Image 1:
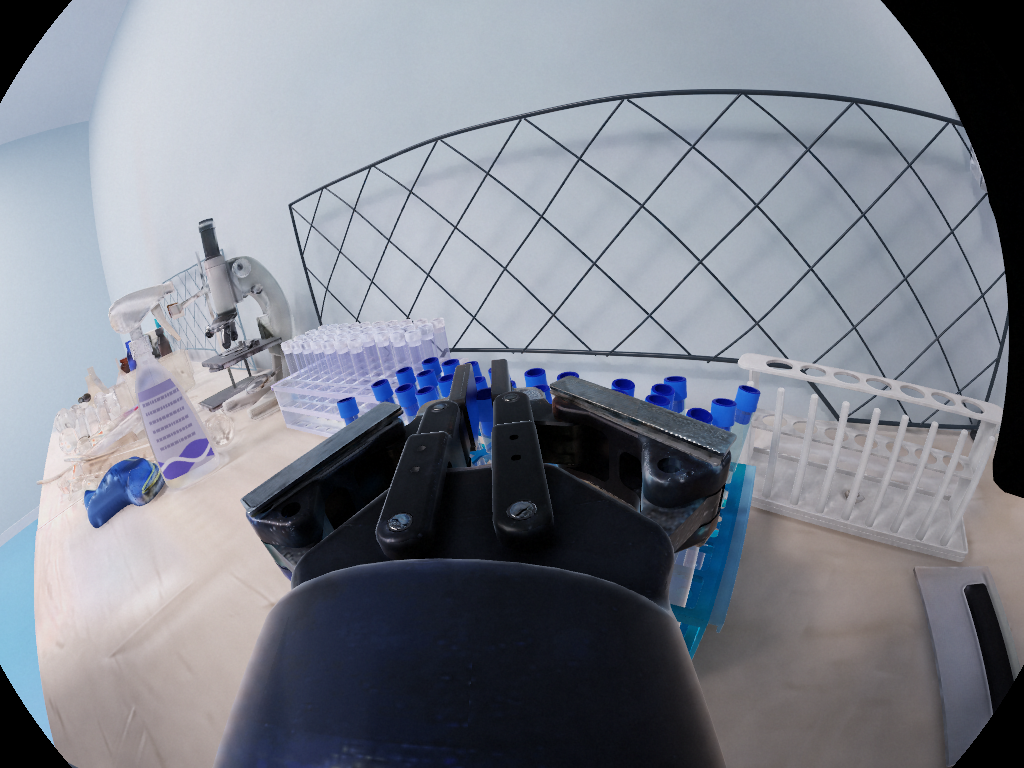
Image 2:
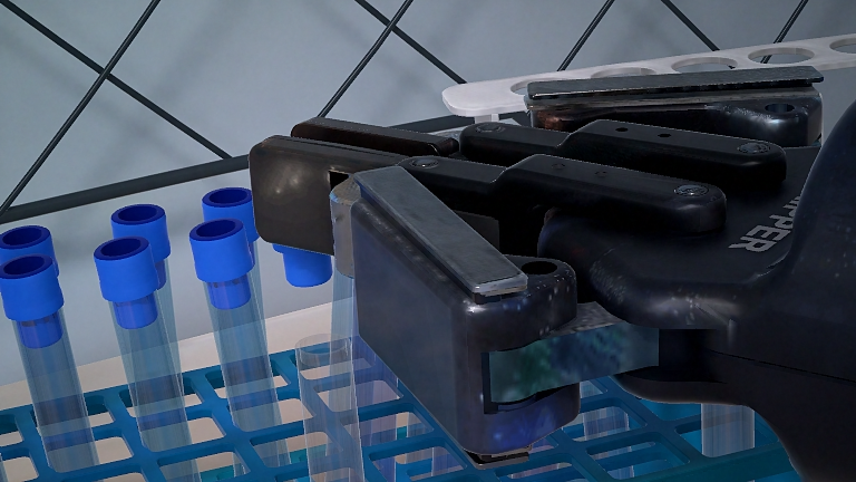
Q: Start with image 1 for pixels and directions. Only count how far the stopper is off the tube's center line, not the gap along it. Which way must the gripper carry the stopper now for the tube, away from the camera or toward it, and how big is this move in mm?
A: Toward the camera, 4.1 mm.
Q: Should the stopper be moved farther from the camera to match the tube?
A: No
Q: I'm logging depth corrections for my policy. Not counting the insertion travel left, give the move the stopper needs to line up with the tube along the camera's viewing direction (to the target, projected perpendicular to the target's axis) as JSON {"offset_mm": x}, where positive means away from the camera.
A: {"offset_mm": -4.1}
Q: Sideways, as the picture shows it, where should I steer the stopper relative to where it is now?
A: Further left
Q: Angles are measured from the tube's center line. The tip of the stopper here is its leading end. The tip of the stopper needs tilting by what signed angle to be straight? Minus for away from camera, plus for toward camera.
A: -2°
